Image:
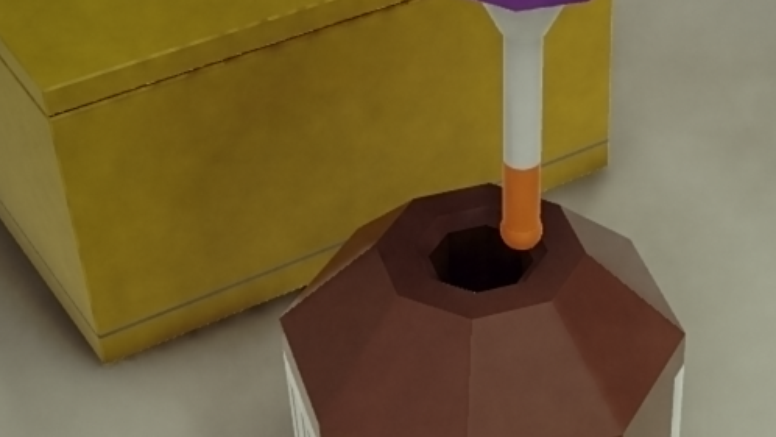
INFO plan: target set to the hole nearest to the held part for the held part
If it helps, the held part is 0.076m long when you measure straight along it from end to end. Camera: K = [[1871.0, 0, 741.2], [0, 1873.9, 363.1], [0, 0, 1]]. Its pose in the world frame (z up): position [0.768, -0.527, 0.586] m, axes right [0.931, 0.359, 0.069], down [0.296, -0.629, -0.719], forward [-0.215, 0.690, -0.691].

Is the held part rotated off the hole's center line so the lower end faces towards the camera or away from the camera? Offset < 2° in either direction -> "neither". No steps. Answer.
neither
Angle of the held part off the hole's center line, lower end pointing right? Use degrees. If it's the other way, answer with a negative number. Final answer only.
-1
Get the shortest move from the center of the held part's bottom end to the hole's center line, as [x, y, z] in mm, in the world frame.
[-5.3, 0.6, 0.0]
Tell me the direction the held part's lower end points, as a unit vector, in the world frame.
[-0.01, -0.03, -1.00]
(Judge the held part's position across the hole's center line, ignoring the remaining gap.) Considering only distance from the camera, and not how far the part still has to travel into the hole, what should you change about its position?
Move it farther from the camera
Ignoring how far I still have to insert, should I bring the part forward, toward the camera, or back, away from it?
I should bring it back.
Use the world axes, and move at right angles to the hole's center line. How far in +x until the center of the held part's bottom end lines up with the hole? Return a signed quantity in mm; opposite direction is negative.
-5.3
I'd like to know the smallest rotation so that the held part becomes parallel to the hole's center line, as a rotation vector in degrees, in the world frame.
[2, -1, 0]
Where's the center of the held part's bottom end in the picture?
(521, 245)
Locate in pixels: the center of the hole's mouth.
(480, 248)
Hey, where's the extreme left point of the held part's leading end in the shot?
(501, 245)
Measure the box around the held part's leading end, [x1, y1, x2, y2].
[501, 233, 540, 257]
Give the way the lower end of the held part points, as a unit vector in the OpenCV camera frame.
[-0.09, 0.73, 0.67]
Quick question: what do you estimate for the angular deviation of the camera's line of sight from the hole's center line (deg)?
50°
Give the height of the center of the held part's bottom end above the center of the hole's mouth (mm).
2.9 mm
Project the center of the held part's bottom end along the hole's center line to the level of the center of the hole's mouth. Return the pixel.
(521, 264)
